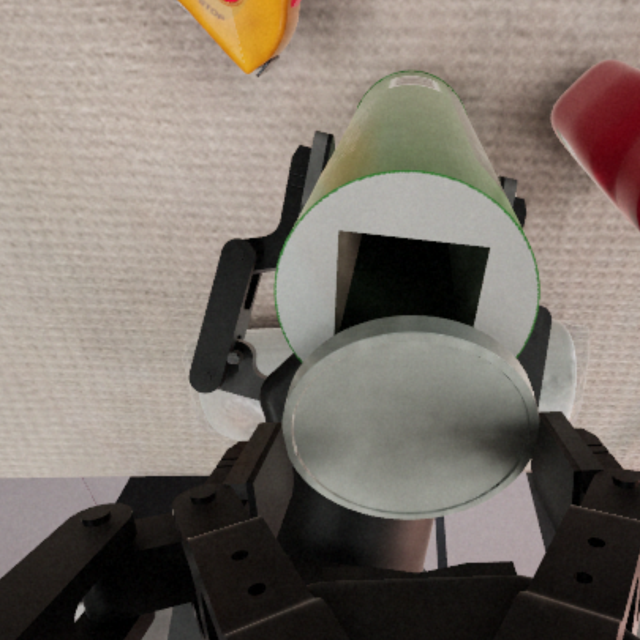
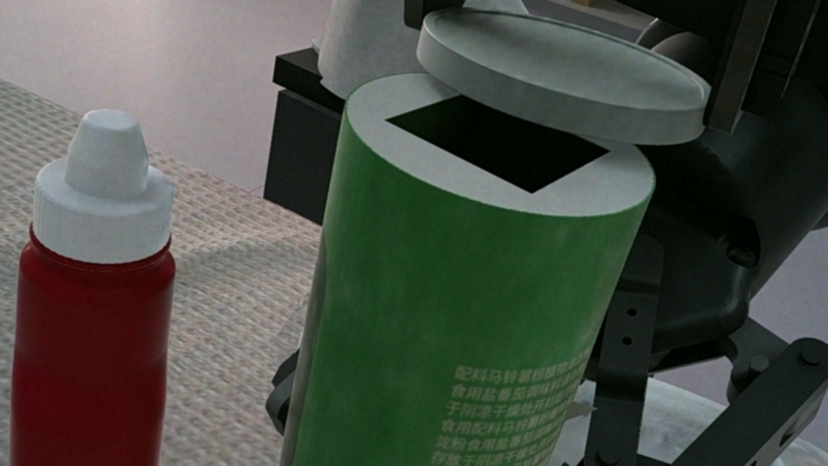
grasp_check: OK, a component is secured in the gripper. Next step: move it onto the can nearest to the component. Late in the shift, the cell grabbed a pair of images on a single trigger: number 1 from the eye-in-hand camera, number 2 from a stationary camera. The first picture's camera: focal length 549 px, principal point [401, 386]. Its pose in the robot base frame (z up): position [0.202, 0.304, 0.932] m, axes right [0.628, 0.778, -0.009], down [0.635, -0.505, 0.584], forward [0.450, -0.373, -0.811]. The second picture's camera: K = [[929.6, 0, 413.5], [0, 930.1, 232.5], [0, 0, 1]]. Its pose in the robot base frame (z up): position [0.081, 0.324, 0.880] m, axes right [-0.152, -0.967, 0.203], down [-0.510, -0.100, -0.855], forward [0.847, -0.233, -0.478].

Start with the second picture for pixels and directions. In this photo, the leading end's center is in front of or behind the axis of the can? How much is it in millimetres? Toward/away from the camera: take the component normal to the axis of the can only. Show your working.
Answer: The second picture: leading end at [559, 85], can at [501, 134]
The first picture: leading end at [410, 420], can at [406, 307]
Let g be the gap along the axis, d the offset away from the second picture's camera, and s the offset to the right in the second picture
s ≈ 9.2 mm
In the second picture it looks 14.5 mm out along the axis: 0.93 g + 0.36 d - 0.01 s = 14.5
In the first picture it looks 31.3 mm out along the axis: 0.46 g + 0.84 d + 0.27 s = 31.3
Solving: g = 3.1 mm, d = 32.6 mm
=> behind, 32.6 mm
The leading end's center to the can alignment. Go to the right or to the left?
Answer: left
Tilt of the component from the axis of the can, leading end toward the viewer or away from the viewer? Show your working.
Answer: Leading end at [559, 85]
10 mm back along its center line: [571, 44]
If it were straight, that would be at [571, 45]
The difference has a component of 0.6 px away from the viewer
At about 1.17 px/mm, that's 0.6 / 1.17 = 0.5 mm
Its back end leans asin(0.5 / 10) = 3° that way, so its leading end points toward the viewer
=> toward
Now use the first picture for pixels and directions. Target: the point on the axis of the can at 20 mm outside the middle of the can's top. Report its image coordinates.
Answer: [406, 350]
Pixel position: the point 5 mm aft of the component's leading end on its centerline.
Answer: [410, 432]
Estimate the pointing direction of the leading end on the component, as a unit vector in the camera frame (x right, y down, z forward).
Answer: [0.00, -0.63, 0.78]
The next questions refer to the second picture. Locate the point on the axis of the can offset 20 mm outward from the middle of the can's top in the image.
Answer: [526, 42]
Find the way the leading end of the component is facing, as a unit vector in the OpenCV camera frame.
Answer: [-0.22, 0.88, 0.43]
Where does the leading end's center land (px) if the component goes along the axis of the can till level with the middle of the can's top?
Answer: [555, 96]
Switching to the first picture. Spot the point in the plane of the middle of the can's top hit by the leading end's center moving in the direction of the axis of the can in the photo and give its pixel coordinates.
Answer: [410, 413]
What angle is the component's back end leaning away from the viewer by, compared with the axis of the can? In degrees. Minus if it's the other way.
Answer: 3
